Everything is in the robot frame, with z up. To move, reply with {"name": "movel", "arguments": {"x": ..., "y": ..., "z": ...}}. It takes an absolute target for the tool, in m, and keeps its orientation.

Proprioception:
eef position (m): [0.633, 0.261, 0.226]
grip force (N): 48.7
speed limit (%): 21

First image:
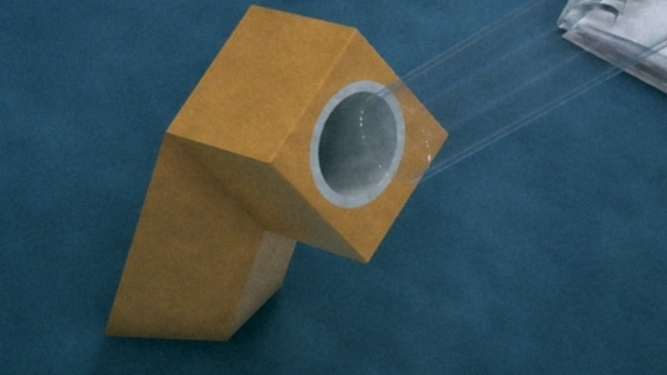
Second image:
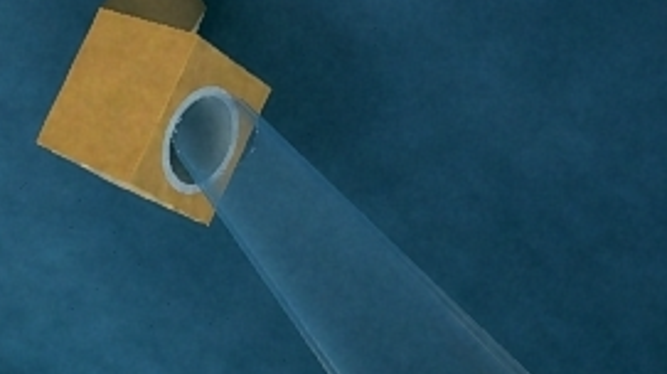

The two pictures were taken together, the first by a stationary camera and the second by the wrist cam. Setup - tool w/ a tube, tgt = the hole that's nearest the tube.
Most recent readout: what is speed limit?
21%
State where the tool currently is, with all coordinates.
[0.633, 0.261, 0.226]
